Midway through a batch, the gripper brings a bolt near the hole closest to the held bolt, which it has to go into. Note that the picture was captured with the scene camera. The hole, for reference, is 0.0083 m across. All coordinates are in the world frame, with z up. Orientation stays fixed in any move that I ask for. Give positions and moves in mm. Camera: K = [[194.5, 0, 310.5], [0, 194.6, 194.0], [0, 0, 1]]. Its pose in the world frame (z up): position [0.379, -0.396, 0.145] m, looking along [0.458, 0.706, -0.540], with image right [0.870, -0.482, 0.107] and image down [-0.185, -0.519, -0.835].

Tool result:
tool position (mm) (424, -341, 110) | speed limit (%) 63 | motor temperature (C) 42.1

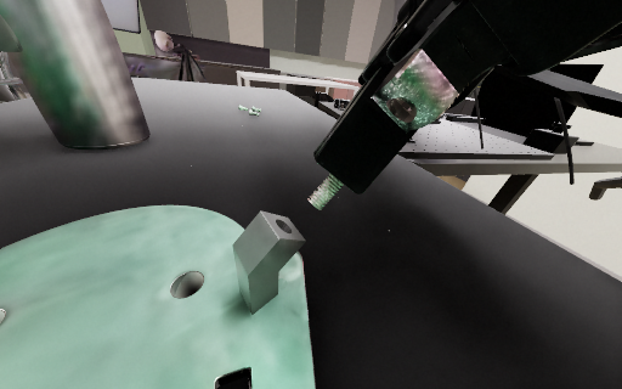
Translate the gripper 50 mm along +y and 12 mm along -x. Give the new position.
(412, -291, 110)
